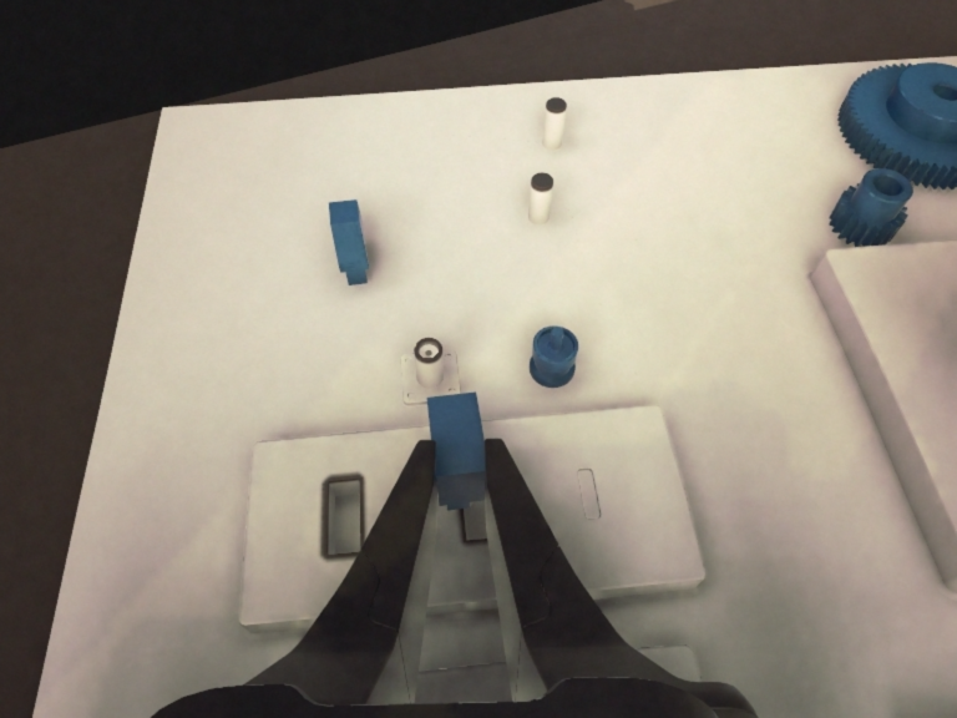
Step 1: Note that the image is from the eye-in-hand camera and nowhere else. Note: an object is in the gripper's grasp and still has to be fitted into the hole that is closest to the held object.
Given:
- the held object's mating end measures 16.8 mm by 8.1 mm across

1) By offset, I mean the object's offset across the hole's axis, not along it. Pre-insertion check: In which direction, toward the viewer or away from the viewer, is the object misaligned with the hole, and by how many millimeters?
Away from the viewer, 4.9 mm
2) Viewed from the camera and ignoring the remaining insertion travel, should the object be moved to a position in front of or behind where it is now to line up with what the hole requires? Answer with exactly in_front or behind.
in_front
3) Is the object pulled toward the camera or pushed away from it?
pushed
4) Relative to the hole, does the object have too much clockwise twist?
No.
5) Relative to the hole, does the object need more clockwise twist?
Yes.
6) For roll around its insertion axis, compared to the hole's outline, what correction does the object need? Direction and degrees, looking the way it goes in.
Clockwise 2°
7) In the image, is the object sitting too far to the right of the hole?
No
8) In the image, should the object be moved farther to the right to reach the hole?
Yes
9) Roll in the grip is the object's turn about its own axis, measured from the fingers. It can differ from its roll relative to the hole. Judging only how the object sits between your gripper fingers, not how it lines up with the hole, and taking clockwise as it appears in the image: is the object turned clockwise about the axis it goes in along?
No
